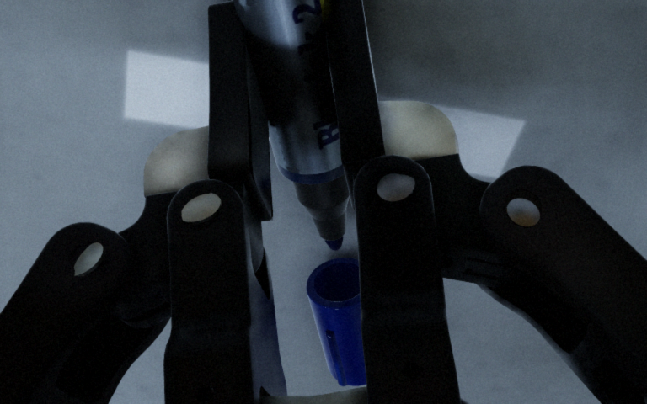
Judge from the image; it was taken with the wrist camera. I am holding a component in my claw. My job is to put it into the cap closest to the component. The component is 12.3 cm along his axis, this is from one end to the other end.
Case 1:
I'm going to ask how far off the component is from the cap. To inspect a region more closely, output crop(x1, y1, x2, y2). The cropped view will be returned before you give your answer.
crop(270, 150, 480, 360)
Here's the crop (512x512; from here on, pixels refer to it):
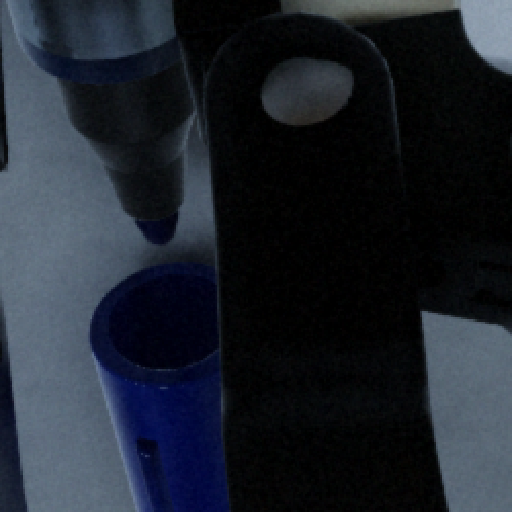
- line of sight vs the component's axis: 41.9°
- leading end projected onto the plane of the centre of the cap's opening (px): (175, 303)
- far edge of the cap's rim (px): (162, 275)
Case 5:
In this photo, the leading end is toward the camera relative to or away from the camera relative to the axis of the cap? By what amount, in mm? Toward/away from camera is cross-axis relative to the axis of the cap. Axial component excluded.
away, 2 mm
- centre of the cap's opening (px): (171, 320)
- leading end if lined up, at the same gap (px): (158, 258)
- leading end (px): (161, 241)
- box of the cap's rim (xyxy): [107, 274, 235, 369]
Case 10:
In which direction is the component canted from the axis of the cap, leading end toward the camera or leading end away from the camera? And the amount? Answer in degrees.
away, 4.8°
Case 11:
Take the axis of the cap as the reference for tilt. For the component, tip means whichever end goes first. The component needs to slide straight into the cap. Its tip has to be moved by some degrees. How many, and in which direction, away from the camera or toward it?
4.8 degrees, toward the camera.
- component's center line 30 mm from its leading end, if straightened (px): (112, 8)
